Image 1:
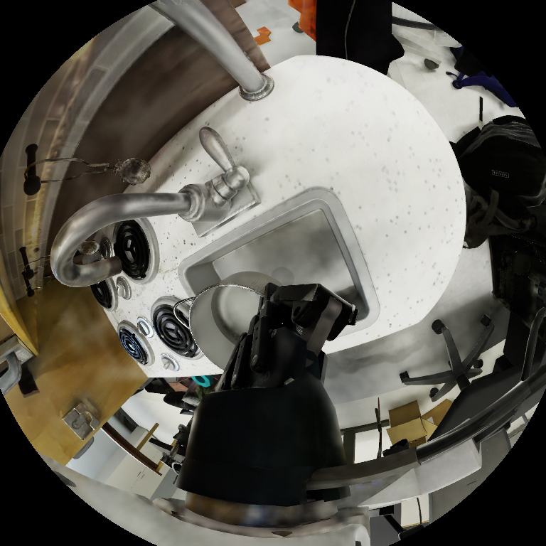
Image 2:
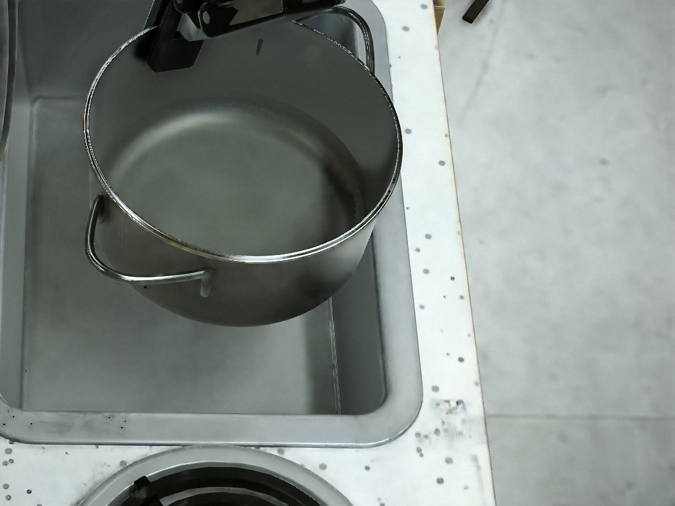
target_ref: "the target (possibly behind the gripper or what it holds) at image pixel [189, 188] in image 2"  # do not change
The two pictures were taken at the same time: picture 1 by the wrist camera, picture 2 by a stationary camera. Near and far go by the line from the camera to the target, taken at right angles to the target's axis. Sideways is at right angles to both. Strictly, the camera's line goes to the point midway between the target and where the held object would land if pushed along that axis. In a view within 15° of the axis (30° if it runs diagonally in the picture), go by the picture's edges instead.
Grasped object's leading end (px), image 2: (228, 220)
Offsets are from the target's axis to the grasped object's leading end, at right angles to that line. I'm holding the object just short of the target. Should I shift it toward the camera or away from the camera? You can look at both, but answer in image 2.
I should shift it away from the camera.
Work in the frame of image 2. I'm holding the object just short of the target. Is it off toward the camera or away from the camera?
It's off toward the camera.
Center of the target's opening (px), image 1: (267, 293)
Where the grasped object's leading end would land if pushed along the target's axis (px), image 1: (258, 308)
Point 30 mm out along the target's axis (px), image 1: (260, 303)
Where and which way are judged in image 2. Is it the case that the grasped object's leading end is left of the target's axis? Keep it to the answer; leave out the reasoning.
No
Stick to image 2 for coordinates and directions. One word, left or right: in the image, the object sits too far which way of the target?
right
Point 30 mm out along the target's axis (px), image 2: (194, 146)
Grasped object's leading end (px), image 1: (256, 311)
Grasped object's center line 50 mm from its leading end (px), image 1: (242, 333)
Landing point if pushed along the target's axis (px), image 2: (226, 232)
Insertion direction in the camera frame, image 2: [-0.14, 0.57, 0.81]
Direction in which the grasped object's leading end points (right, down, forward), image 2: [-0.15, 0.58, 0.80]
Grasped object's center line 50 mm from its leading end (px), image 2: (241, 148)
